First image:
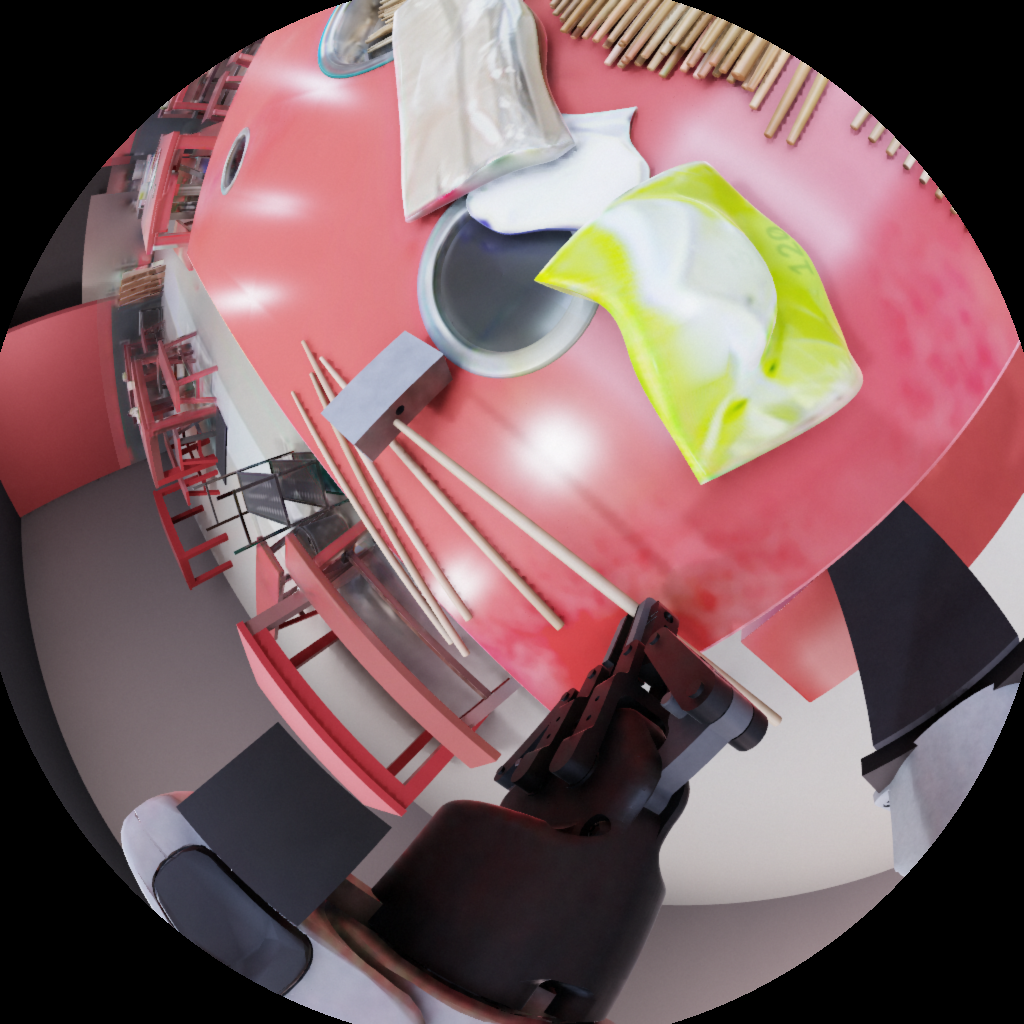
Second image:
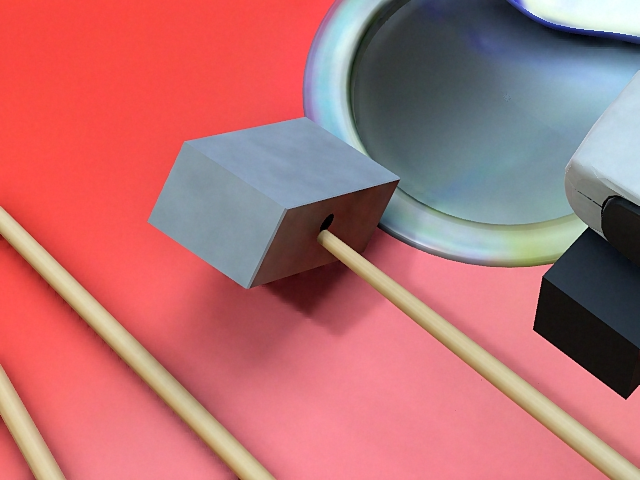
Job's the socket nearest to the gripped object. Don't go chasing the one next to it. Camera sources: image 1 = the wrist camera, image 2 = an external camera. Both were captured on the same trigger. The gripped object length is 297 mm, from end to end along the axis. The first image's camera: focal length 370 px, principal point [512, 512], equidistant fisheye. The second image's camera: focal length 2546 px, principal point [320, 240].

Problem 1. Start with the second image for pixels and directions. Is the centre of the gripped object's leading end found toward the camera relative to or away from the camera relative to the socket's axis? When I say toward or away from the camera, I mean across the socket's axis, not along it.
toward

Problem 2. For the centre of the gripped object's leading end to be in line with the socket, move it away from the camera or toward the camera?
away

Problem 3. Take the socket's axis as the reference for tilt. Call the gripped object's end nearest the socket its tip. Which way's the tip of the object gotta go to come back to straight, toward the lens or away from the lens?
Away

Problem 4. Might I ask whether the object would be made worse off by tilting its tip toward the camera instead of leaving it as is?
Yes

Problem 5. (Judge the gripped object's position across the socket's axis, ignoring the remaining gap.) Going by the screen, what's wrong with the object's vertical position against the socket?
It's low

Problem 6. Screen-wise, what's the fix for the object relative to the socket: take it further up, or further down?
Take it further up on the screen.

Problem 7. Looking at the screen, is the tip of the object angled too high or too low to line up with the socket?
Too high

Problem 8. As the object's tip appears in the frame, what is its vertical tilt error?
Tip tilted up
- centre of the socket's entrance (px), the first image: [400, 410]
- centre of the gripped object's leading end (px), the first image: [395, 421]
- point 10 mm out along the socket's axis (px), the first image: [411, 419]
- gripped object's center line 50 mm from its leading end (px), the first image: [460, 472]
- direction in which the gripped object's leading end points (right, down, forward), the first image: [-0.78, -0.61, 0.12]
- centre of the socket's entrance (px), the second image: [326, 223]
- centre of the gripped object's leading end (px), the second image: [320, 234]
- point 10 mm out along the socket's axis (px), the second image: [354, 241]
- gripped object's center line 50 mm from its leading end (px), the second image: [458, 343]
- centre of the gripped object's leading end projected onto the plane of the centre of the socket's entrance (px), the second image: [314, 230]
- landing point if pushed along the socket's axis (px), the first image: [392, 419]

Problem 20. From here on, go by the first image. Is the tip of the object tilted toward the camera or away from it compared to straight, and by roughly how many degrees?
Toward the camera, 5.8°
